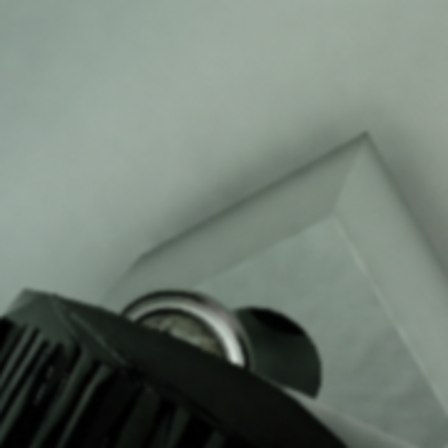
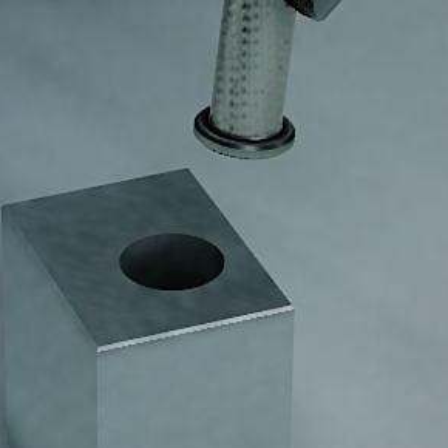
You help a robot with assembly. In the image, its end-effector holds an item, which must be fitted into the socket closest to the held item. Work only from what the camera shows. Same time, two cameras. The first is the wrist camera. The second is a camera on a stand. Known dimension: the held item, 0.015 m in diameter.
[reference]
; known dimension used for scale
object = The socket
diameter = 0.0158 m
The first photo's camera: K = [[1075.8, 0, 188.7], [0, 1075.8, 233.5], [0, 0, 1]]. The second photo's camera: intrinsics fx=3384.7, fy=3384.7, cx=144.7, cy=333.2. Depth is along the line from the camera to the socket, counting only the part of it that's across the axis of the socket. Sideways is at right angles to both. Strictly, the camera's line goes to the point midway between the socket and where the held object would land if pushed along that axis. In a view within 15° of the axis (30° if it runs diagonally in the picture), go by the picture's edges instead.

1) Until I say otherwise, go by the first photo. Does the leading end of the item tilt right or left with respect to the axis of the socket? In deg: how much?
right, 6°
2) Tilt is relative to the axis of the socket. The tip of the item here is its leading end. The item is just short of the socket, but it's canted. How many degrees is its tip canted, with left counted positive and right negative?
-6°
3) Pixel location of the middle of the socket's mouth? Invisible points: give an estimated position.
(255, 369)
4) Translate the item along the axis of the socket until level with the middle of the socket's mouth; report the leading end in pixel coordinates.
(225, 288)
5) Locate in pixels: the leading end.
(182, 359)
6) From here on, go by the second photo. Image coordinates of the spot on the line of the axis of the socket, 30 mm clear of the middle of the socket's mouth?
(172, 88)
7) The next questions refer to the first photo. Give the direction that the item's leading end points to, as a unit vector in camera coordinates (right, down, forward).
[0.32, -0.20, 0.93]
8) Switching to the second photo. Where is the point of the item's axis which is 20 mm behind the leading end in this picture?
(259, 13)
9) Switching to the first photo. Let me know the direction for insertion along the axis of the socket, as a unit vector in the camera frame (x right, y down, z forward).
[0.24, -0.29, 0.93]
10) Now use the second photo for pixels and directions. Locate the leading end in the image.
(243, 136)
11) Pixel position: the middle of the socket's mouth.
(171, 261)
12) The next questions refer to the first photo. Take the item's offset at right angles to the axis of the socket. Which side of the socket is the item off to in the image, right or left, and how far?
Left, 8 mm
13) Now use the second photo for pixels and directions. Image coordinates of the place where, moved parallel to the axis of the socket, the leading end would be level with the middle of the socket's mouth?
(241, 255)
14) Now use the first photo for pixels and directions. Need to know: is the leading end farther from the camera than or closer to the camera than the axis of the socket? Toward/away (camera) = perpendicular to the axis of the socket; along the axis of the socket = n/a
closer
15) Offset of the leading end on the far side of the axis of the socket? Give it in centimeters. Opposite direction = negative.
-0.7
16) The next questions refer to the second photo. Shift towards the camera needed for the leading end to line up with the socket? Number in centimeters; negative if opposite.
0.2
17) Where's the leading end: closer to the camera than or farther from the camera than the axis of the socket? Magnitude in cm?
farther, 0.2 cm
